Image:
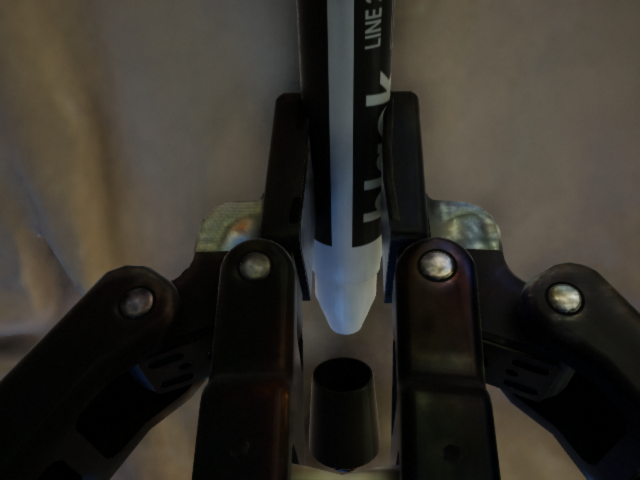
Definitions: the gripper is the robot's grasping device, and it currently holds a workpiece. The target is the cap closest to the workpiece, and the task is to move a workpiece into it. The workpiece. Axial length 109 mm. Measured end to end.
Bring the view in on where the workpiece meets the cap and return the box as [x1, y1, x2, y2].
[190, 60, 560, 430]
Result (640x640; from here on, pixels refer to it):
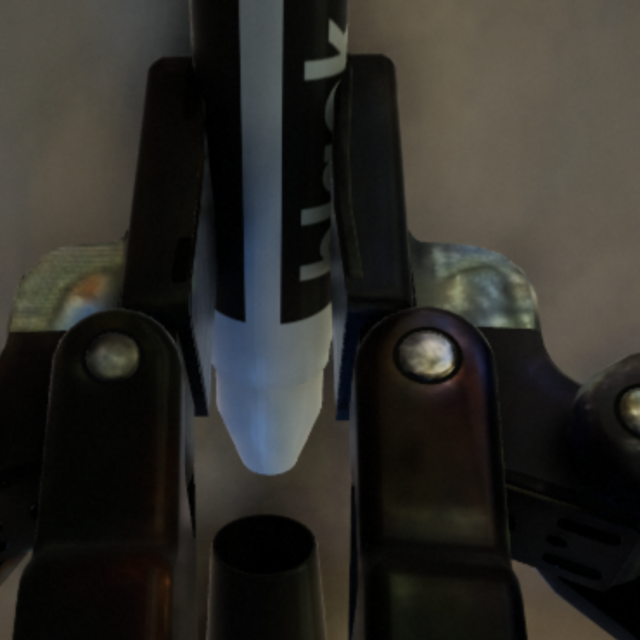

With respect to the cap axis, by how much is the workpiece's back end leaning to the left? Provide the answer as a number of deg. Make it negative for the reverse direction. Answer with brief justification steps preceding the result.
Leading end at (269, 455)
50 mm back along its center line: (269, 133)
If it were straight, that would be at (261, 108)
The difference has a component of 6.6 px to the right
At about 8.31 px/mm, that's 6.6 / 8.31 = 0.8 mm
Its back end leans asin(0.8 / 50) = 1° that way, so its leading end points to the left
Final answer: -1

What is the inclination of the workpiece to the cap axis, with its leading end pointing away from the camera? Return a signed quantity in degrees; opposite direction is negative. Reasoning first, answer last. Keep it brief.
If it were straight, the workpiece would be seen about 59° from end-on
It's seen about 48° from end-on
Its back end leans 59 - 48 = 11° nearer to the camera, so its leading end points further from the camera
Final answer: 11

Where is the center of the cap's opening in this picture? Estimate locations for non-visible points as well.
(264, 543)

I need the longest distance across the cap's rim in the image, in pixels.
99

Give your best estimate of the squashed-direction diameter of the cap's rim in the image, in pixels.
59

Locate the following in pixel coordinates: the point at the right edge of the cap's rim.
(313, 542)

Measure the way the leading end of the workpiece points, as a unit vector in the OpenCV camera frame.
[0.02, 0.83, 0.56]

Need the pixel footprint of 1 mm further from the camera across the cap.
4.0

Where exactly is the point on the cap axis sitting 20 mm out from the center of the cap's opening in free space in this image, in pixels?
(261, 426)

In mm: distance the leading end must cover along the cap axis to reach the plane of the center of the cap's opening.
15.6 mm

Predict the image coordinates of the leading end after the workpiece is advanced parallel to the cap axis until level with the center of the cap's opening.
(271, 546)

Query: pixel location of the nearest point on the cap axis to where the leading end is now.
(261, 453)
